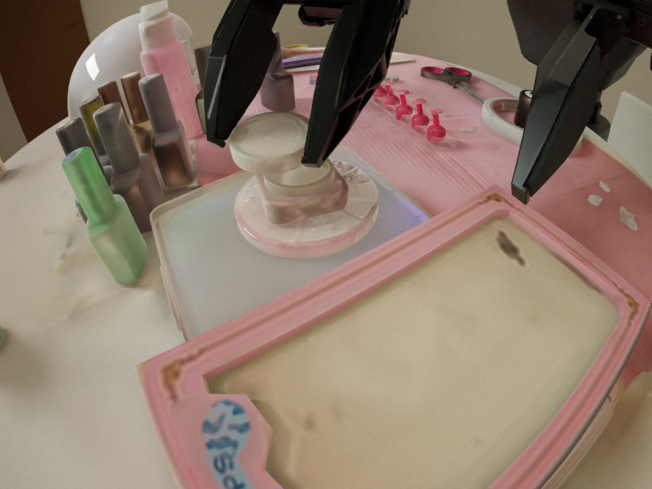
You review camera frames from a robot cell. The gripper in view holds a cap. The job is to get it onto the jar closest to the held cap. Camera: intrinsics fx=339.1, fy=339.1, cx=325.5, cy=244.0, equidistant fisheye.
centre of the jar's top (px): (298, 168)
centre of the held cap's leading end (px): (274, 147)
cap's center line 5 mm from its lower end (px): (272, 135)
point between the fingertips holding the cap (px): (258, 156)
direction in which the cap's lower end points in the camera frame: [0.01, 0.58, 0.81]
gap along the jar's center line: 8.7 mm
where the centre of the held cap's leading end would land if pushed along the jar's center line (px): (277, 167)
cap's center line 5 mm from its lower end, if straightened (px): (272, 134)
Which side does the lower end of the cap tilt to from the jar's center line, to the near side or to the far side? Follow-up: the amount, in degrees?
10° to the far side
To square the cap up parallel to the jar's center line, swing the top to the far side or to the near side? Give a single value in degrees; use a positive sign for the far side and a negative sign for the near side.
10
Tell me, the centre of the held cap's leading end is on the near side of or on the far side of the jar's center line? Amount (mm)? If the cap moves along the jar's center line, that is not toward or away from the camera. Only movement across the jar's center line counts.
3.1 mm to the far side
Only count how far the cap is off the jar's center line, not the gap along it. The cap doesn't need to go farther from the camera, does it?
No, it doesn't.
